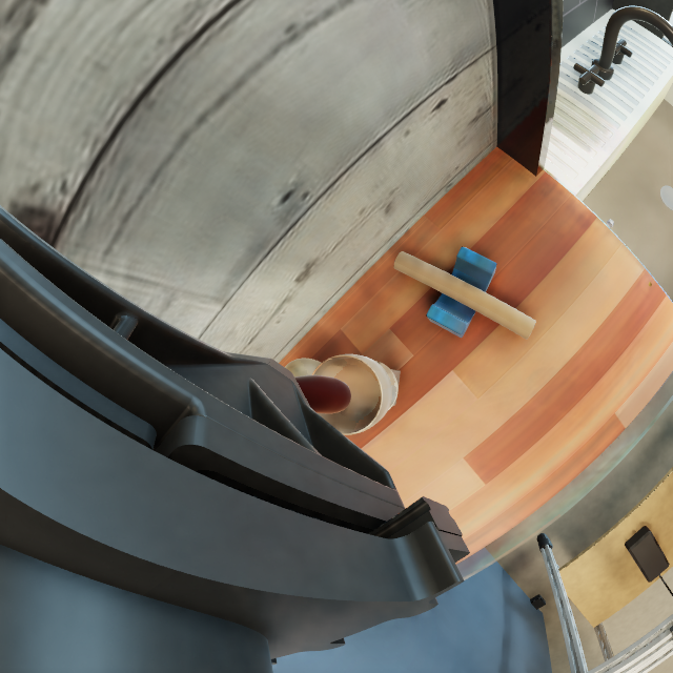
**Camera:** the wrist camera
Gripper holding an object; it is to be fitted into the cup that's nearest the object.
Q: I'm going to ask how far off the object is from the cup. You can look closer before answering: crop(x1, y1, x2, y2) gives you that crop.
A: crop(270, 340, 410, 480)
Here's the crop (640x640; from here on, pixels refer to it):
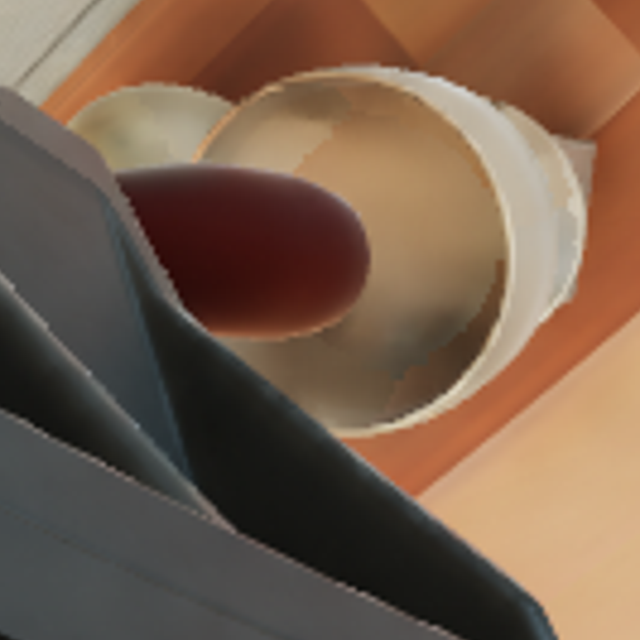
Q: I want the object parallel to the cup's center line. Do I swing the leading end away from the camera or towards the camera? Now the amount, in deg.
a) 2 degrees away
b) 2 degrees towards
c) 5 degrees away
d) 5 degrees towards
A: c
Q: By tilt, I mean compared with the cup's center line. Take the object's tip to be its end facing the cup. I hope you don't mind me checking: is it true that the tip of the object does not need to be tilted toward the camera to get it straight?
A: Yes
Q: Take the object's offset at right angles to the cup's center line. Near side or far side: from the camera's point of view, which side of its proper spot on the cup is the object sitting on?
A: Near side
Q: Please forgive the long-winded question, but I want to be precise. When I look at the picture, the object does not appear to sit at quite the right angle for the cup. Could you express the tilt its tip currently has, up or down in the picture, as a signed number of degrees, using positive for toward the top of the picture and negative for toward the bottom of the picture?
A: -9°
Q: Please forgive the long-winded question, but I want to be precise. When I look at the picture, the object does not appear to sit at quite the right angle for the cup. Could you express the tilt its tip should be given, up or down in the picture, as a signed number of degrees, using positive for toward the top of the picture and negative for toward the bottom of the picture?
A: +9°
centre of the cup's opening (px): (333, 255)
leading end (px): (308, 259)
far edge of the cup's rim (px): (180, 291)
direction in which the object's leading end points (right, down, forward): [0.49, 0.20, 0.85]
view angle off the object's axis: 29 degrees
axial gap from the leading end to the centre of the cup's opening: 14 mm
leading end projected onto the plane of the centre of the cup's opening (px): (349, 249)
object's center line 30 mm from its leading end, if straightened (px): (195, 286)
